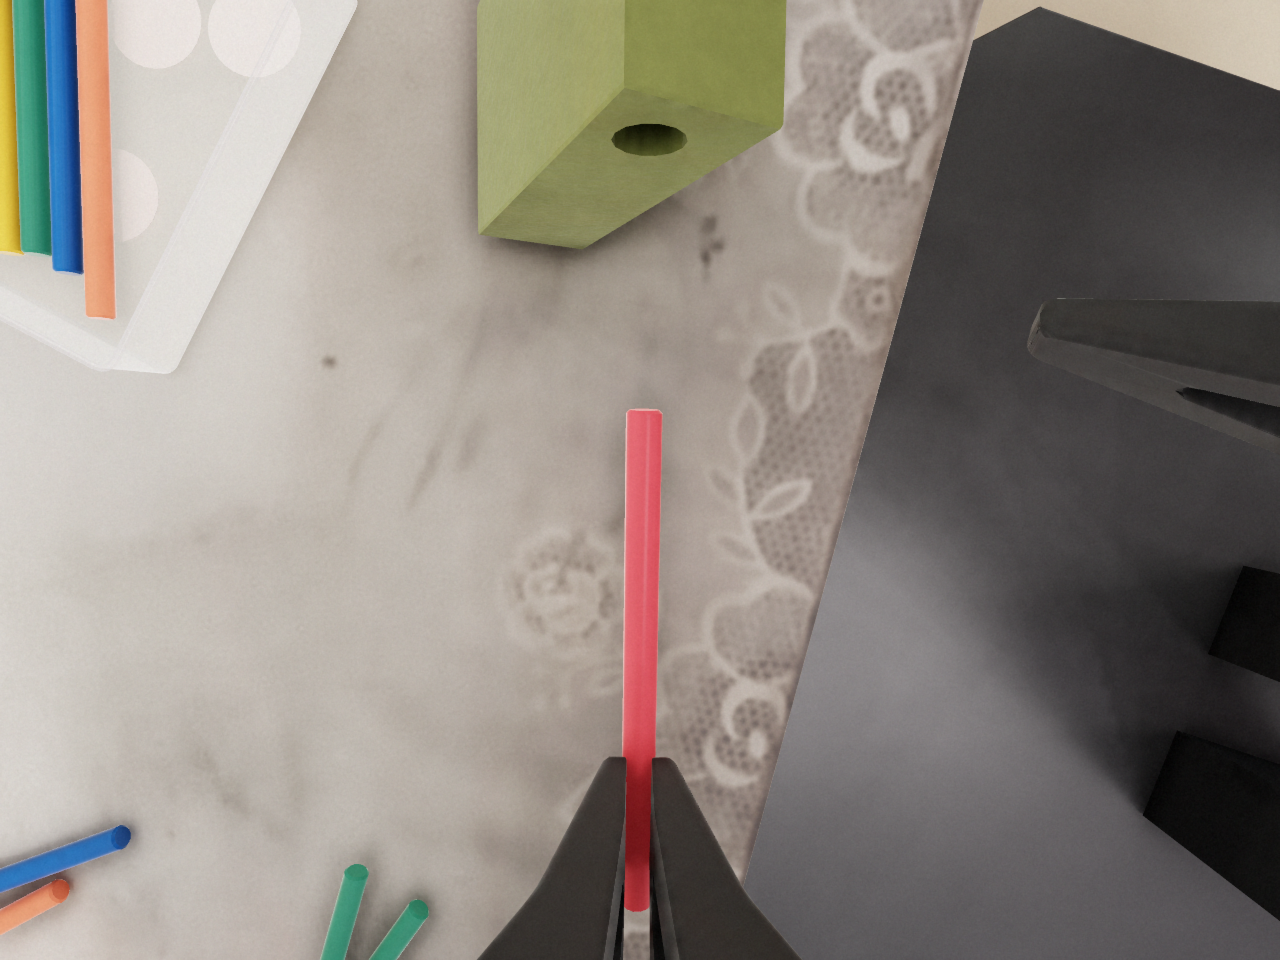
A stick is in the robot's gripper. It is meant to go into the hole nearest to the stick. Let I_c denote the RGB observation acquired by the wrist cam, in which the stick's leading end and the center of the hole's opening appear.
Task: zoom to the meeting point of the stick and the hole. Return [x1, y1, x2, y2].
[240, 0, 840, 600]
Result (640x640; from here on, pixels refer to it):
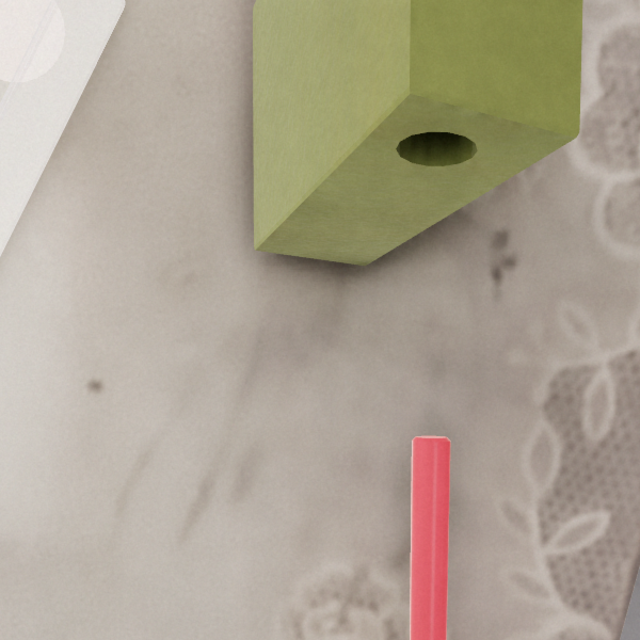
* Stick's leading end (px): (431, 437)
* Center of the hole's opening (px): (436, 150)
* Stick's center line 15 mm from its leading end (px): (429, 553)
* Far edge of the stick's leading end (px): (431, 435)
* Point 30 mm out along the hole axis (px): (433, 406)
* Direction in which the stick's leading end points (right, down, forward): [0.01, -0.99, -0.17]
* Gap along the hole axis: 33.6 mm
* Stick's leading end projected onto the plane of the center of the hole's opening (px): (434, 161)
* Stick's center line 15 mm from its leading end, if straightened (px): (429, 555)

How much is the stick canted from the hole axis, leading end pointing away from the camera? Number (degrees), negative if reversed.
-6

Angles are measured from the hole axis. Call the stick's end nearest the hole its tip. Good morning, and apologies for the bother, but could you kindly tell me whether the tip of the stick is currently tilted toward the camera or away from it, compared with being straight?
Toward

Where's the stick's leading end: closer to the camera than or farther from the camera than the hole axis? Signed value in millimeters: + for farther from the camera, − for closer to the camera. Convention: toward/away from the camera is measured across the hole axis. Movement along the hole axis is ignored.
3.4

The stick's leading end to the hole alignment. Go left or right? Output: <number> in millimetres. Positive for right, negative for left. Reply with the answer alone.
0.2
